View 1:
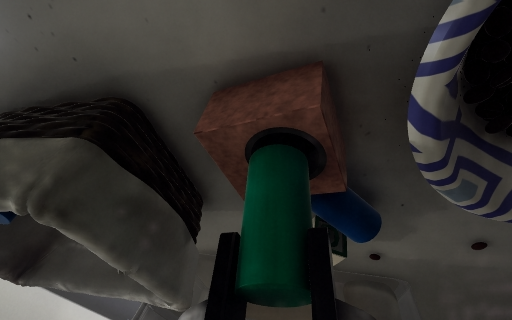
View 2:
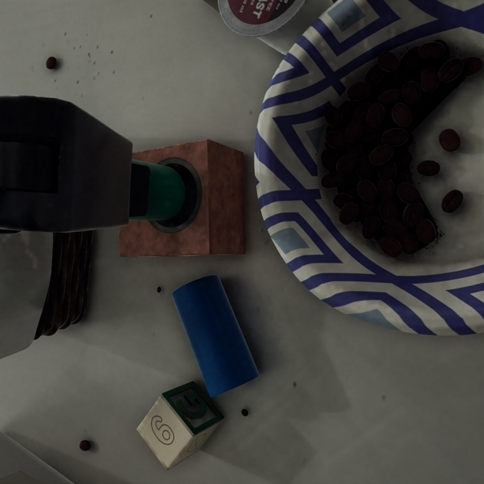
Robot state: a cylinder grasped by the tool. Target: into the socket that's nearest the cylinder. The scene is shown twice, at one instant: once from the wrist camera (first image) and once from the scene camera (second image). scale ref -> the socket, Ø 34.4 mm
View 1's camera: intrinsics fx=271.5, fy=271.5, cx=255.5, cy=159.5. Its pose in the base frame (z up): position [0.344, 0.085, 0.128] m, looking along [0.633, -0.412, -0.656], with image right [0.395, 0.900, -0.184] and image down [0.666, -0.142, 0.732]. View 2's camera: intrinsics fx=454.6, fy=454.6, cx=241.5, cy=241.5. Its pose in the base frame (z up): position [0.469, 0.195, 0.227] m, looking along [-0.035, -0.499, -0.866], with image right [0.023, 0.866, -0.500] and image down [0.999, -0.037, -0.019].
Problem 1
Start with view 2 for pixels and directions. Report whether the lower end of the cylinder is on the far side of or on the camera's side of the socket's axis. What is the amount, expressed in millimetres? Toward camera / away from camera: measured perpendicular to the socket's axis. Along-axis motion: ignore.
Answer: far side, 2.6 mm

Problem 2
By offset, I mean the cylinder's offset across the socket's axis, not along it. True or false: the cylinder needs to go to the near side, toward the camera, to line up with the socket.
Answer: True

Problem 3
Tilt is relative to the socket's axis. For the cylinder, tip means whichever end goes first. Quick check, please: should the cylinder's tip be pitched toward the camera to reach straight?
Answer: Yes
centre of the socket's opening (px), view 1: (284, 158)
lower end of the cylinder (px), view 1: (278, 164)
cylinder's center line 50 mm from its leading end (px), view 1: (275, 267)
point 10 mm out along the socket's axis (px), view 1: (282, 173)
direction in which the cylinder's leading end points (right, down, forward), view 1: [0.07, -0.75, 0.66]
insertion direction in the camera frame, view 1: [0.18, -0.73, 0.66]
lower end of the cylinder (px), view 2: (162, 193)
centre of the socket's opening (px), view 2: (170, 195)
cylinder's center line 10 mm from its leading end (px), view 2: (150, 191)
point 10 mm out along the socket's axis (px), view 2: (158, 193)
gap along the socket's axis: 4.3 mm
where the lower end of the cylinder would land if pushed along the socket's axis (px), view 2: (167, 194)
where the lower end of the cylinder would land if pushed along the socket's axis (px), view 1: (279, 158)

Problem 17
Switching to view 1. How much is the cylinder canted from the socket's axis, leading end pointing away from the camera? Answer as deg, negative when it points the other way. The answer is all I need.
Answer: 0
